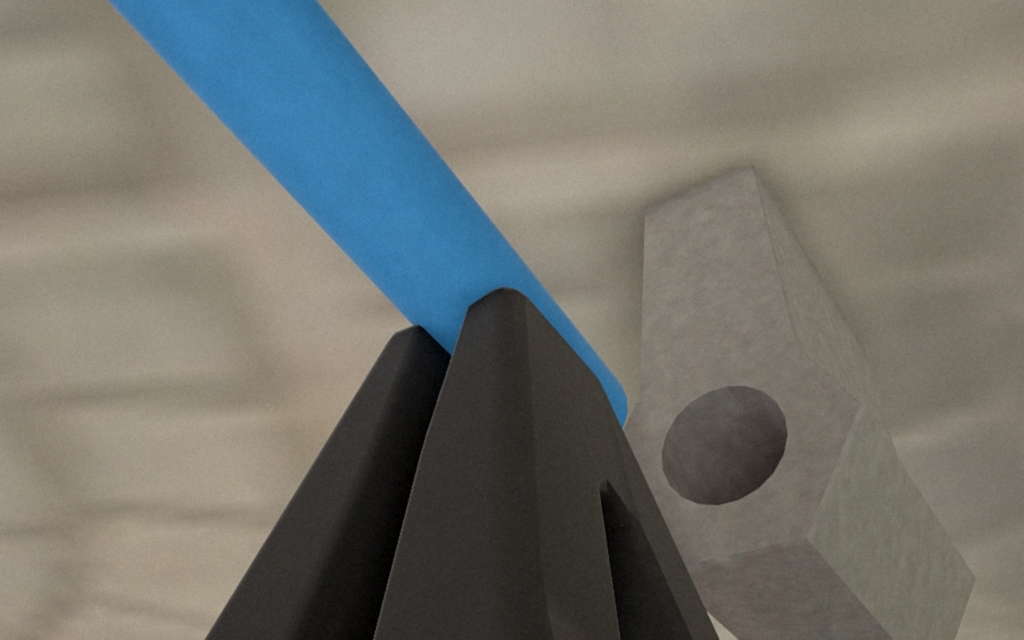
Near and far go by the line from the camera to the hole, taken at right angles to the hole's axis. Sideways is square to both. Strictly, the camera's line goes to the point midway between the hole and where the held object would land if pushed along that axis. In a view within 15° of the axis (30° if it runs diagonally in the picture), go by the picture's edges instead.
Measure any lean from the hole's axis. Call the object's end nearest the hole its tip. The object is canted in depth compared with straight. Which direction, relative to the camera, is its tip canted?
Away from the camera
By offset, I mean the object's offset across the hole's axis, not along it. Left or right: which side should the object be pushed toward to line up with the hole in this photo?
right
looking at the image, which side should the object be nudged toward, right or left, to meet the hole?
right
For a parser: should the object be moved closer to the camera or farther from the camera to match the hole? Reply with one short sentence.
It should be moved farther from the camera.
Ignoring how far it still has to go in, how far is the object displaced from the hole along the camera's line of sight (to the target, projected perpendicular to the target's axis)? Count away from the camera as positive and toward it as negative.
-4 mm
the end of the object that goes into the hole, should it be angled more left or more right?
right
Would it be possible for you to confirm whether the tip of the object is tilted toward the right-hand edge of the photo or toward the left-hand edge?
It is tilted toward the left-hand edge.
